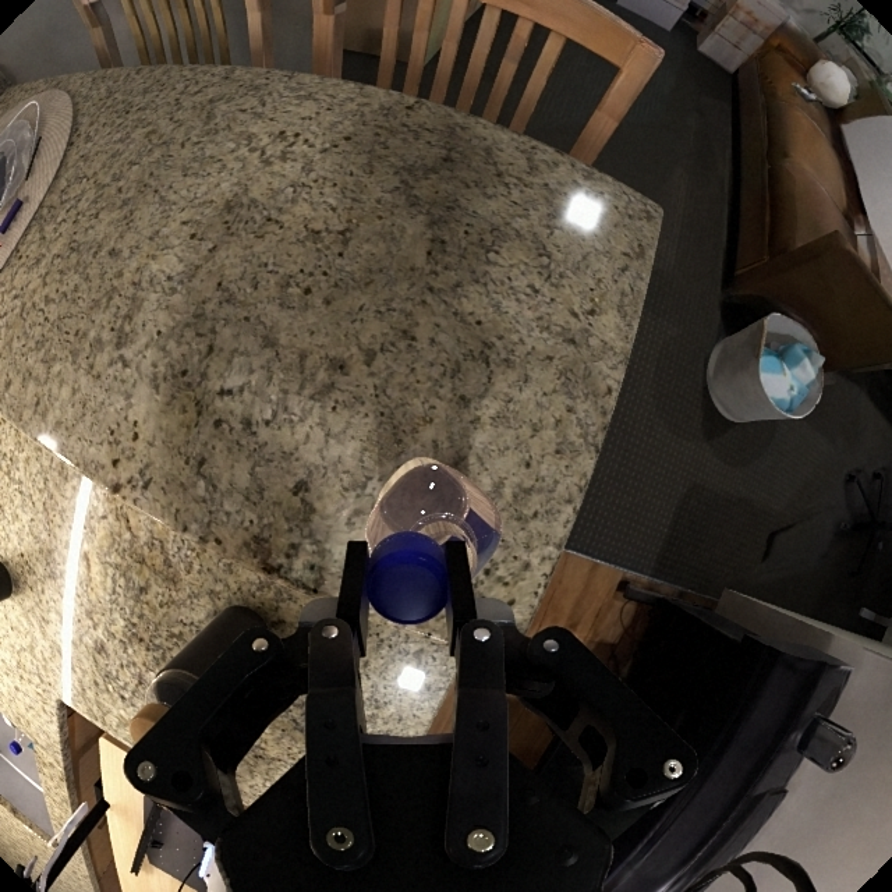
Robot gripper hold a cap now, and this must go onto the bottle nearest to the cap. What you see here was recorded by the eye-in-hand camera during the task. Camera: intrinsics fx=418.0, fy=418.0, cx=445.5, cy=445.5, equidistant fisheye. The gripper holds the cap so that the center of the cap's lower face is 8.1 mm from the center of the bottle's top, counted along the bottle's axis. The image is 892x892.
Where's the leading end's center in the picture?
[408, 568]
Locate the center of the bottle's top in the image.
[445, 561]
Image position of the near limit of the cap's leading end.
[399, 531]
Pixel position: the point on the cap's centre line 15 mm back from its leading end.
[408, 586]
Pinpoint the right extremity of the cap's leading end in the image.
[447, 560]
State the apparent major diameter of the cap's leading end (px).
79 px
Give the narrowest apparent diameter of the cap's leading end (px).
71 px
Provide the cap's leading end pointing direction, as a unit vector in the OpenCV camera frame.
[-0.08, -0.14, 0.99]
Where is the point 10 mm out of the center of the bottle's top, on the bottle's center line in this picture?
[448, 568]
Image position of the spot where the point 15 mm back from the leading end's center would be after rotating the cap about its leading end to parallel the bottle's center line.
[409, 580]
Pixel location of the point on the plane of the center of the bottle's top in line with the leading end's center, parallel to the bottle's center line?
[408, 562]
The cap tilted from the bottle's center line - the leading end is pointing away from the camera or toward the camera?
toward
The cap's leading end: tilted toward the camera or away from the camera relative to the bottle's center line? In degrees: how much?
toward, 7 degrees
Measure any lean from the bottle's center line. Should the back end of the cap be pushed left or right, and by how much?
Right, 3°
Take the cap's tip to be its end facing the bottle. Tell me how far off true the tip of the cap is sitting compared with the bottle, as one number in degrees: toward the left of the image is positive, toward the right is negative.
-3°
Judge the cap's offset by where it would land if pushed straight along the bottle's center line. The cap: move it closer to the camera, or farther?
Farther
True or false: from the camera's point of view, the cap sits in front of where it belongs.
True
